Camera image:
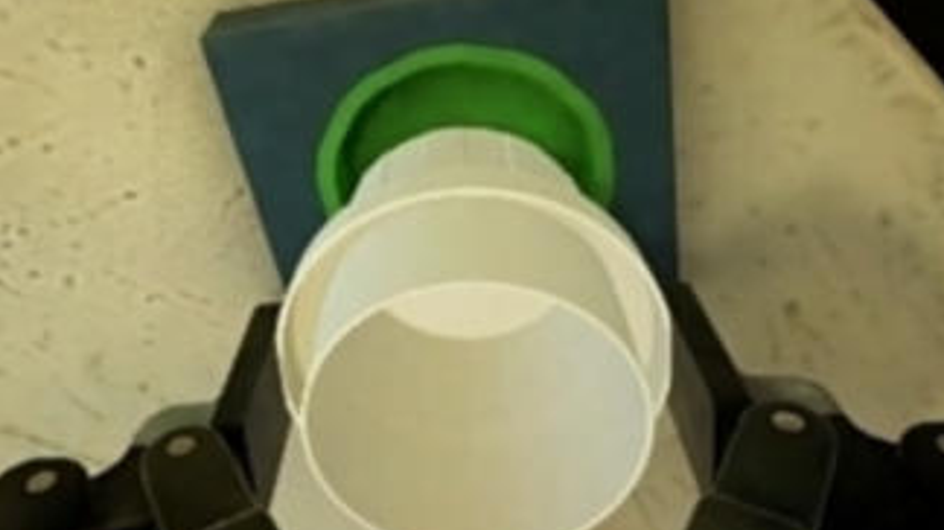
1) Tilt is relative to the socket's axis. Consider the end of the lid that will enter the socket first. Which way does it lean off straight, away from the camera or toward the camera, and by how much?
Away from the camera, 7°

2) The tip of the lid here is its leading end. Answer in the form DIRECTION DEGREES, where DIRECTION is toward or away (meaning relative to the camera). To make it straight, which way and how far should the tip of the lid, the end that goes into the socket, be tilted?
toward 7

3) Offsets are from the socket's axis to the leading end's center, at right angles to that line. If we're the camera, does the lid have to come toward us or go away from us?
toward us

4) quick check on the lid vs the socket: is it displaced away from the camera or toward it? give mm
away from the camera, 12.7 mm

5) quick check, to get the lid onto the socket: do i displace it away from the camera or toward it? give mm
toward the camera, 12.7 mm
